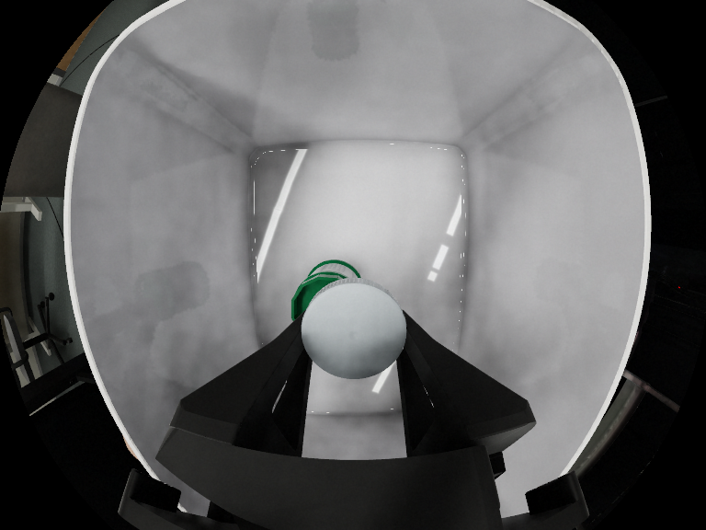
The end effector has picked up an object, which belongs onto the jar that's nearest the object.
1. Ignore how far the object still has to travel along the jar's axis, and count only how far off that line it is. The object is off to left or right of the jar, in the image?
Right
